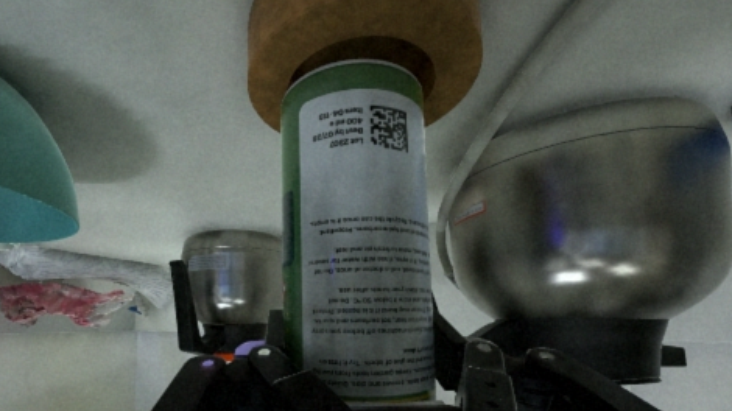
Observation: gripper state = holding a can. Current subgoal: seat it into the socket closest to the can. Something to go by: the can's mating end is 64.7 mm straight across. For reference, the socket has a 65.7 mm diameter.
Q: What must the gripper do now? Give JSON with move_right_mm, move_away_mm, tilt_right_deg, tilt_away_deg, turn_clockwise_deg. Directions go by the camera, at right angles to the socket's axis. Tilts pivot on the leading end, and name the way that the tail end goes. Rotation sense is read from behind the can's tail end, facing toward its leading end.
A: {"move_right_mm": 4.3, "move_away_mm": -3.2, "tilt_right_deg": 0, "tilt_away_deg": -1, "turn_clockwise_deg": 0}
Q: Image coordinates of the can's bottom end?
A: (349, 106)
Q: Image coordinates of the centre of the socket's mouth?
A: (358, 94)
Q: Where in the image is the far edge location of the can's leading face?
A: (351, 139)
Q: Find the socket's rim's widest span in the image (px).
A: 150
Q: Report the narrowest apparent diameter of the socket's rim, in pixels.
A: 94
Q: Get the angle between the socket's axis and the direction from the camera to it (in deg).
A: 56
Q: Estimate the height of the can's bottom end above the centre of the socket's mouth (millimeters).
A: 3.1
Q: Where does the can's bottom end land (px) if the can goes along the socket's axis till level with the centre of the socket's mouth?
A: (349, 100)
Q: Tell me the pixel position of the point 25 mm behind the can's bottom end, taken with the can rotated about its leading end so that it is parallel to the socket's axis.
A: (350, 157)
